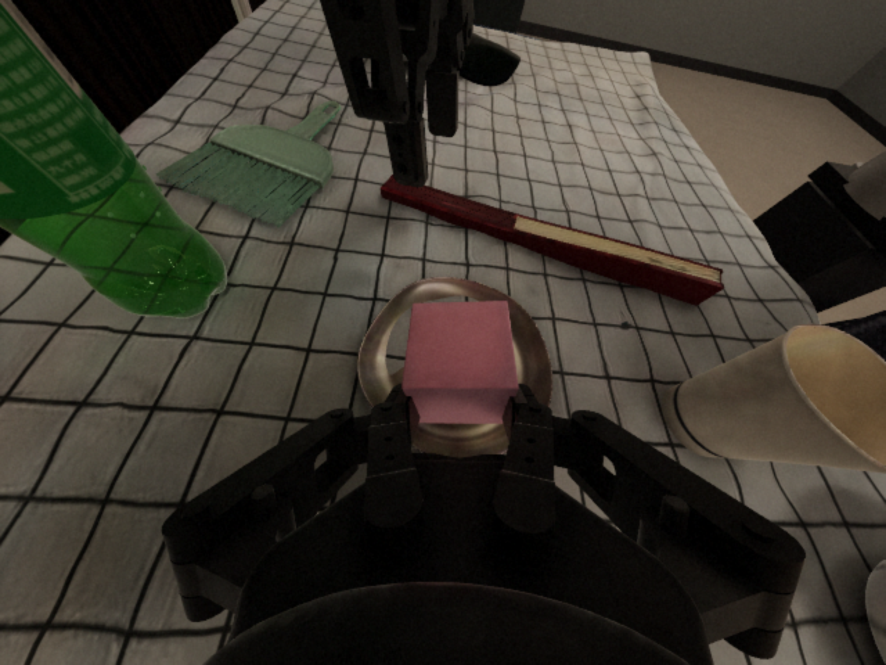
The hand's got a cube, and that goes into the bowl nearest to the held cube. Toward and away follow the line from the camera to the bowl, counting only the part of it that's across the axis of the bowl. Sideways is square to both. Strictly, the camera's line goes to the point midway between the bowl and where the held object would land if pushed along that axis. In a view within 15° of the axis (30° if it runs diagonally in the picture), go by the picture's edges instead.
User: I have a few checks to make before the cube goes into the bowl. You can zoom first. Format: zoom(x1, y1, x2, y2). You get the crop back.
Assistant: zoom(160, 135, 690, 665)
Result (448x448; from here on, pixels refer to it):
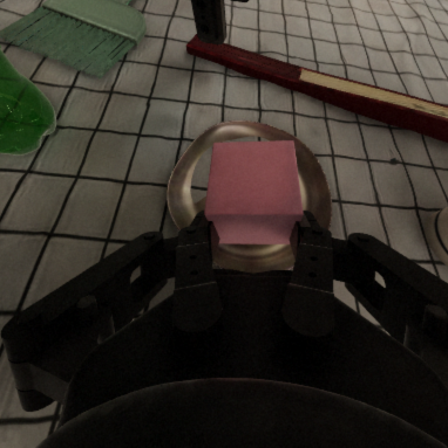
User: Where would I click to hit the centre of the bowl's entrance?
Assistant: (251, 185)
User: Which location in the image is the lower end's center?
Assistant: (254, 210)
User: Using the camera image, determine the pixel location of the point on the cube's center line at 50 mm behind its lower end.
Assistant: (253, 172)
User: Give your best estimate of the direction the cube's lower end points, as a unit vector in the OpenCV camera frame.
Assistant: [0.06, 0.58, 0.81]
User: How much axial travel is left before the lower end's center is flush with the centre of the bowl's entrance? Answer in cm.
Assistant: 1.37 cm
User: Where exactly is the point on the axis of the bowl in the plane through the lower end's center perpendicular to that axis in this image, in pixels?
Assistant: (254, 179)
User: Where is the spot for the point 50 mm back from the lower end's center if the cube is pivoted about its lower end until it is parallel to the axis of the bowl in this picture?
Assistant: (271, 184)
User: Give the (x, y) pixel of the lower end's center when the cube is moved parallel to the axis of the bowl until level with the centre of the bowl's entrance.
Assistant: (250, 215)
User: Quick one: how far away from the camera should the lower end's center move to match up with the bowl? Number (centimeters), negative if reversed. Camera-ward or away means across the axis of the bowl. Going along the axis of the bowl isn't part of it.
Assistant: 2.31
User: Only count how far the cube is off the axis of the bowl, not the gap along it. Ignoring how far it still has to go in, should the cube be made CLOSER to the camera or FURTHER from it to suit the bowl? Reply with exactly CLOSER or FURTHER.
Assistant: FURTHER
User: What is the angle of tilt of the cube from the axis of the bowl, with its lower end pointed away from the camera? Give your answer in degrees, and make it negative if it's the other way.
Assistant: -2
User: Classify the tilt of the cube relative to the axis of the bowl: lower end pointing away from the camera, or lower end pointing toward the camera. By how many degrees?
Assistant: toward, 2°
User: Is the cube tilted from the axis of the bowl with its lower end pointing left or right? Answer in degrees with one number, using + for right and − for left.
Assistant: 14
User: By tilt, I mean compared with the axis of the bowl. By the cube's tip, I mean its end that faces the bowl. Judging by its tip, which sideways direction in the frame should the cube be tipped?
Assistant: Left
